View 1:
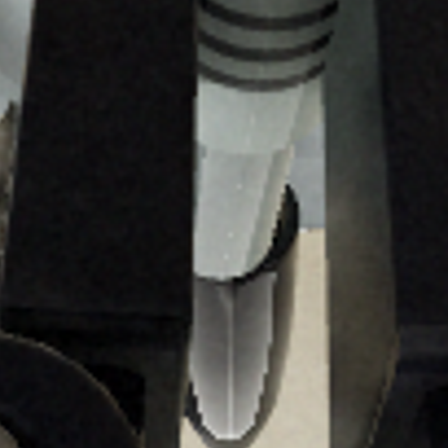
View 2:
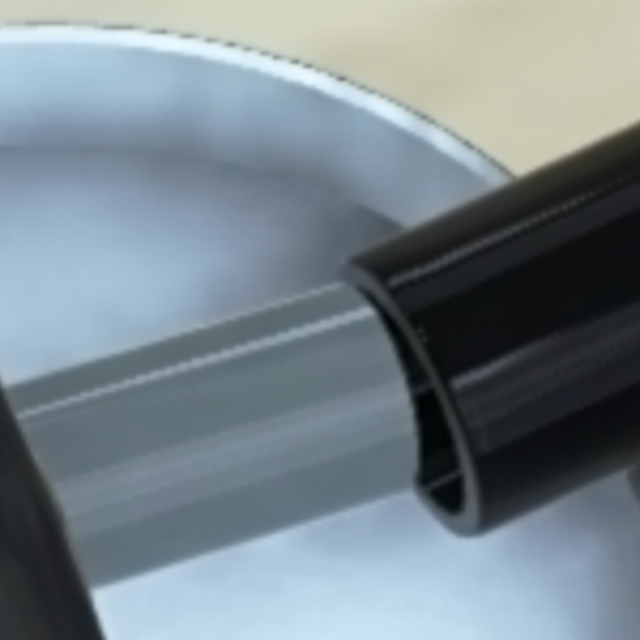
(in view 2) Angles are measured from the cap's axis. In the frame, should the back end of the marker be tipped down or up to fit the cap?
down
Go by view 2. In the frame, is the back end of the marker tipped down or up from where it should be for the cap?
up
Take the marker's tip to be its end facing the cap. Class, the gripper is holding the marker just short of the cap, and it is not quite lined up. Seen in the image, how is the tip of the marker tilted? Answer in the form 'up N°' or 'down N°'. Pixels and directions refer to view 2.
down 7°
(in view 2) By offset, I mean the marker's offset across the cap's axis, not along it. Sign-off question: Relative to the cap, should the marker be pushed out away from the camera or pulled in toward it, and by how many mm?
Out away from the camera, 3.0 mm
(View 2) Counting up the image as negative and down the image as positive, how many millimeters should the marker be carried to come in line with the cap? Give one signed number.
+1.1 mm
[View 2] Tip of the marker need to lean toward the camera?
Yes
